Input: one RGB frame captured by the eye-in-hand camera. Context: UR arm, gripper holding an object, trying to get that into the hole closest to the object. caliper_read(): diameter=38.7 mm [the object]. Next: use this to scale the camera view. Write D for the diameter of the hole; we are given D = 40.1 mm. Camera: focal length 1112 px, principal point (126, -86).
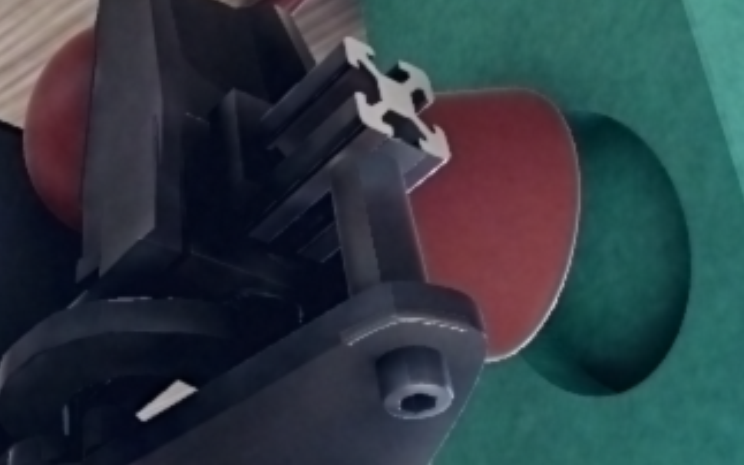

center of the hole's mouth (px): (575, 248)
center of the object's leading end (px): (510, 223)
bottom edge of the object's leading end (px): (488, 362)
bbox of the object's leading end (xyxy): [447, 93, 587, 364]
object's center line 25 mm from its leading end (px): (347, 178)
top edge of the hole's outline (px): (575, 110)
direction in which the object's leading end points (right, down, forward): [0.95, 0.28, 0.09]
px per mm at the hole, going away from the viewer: 5.1
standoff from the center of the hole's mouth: 12.2 mm
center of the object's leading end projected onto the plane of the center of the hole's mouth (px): (576, 230)

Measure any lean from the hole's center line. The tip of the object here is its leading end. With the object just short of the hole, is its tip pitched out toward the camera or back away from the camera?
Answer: Out toward the camera

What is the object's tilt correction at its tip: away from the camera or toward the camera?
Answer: The tip needs 13° away from the camera.

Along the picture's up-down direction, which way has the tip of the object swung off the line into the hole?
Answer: Downward
